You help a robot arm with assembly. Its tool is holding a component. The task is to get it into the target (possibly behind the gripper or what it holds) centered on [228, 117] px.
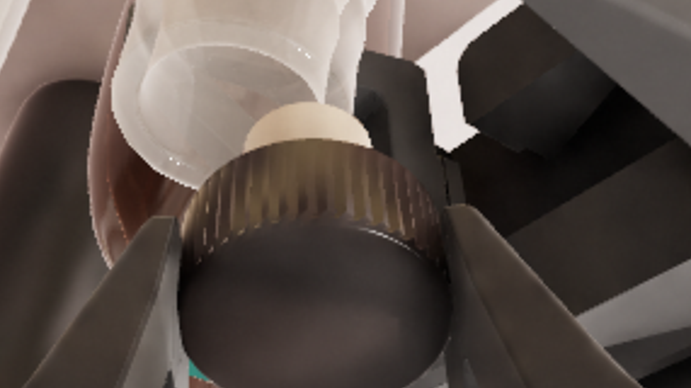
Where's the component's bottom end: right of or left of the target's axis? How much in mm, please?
Right, 10.1 mm
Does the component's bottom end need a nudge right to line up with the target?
No
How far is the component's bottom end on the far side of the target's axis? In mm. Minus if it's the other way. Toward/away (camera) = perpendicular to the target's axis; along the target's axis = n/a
0.1
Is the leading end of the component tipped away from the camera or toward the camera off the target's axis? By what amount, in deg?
Away, 8°
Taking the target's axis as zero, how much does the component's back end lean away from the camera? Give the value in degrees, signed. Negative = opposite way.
-8
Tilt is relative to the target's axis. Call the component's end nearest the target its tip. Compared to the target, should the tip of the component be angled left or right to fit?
Right.
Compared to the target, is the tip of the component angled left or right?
Left.
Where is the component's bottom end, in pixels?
(307, 148)
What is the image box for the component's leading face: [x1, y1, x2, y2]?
[243, 97, 370, 196]
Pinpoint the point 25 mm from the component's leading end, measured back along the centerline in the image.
(314, 308)
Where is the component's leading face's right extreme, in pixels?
(370, 155)
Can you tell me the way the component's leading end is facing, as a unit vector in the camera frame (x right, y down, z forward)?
[0.01, -0.52, 0.85]
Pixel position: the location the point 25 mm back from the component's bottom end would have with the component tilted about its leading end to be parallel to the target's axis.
(284, 326)
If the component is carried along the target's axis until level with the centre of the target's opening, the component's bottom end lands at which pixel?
(309, 132)
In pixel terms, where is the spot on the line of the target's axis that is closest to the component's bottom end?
(225, 133)
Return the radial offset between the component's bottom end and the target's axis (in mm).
10.1 mm
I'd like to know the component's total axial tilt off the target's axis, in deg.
10°
